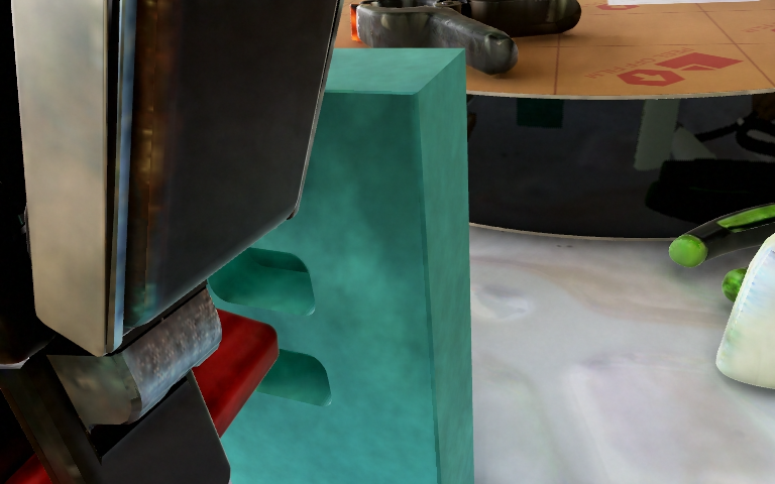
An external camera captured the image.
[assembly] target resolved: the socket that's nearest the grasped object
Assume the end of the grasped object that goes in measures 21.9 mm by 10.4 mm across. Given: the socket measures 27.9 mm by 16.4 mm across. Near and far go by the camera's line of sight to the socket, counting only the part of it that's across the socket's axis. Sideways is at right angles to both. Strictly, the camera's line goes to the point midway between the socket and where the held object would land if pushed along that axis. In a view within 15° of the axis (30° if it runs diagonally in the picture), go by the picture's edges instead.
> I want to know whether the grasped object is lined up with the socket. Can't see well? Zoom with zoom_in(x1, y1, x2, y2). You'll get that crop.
zoom_in(140, 170, 360, 390)
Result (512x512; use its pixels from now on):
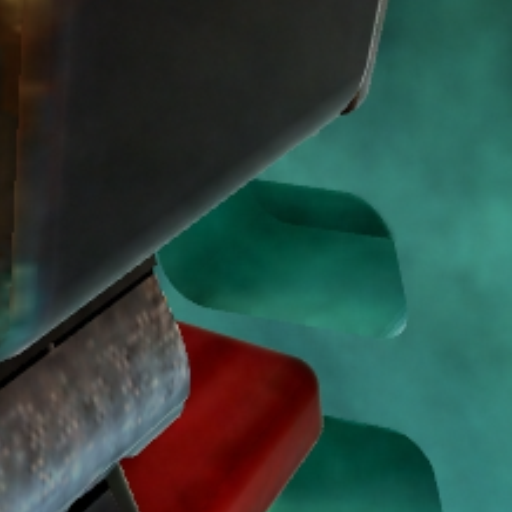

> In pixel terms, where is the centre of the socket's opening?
(271, 252)

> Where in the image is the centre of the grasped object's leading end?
(225, 359)

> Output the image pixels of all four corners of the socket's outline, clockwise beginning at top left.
(131, 161), (387, 196), (413, 344), (170, 301)

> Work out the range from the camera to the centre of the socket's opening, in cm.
13.9 cm

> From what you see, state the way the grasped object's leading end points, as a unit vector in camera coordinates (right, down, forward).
[0.33, -0.55, 0.77]

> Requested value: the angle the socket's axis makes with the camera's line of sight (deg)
48°

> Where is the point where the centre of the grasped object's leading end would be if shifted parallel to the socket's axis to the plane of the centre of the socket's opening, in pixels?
(292, 287)

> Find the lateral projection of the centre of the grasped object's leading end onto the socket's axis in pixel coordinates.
(203, 322)

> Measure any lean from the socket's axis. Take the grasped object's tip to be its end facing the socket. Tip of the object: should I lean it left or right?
Right.

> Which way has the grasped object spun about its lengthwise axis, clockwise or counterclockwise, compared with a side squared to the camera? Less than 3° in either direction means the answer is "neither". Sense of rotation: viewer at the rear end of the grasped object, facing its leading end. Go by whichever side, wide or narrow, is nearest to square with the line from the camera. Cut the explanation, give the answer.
Counterclockwise

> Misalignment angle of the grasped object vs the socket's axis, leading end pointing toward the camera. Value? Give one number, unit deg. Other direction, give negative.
1

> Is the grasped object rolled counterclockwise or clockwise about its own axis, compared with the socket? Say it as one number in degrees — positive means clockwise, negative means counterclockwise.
10

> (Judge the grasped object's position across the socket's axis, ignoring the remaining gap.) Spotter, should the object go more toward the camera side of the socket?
Yes

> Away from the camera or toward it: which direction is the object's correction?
Toward the camera.
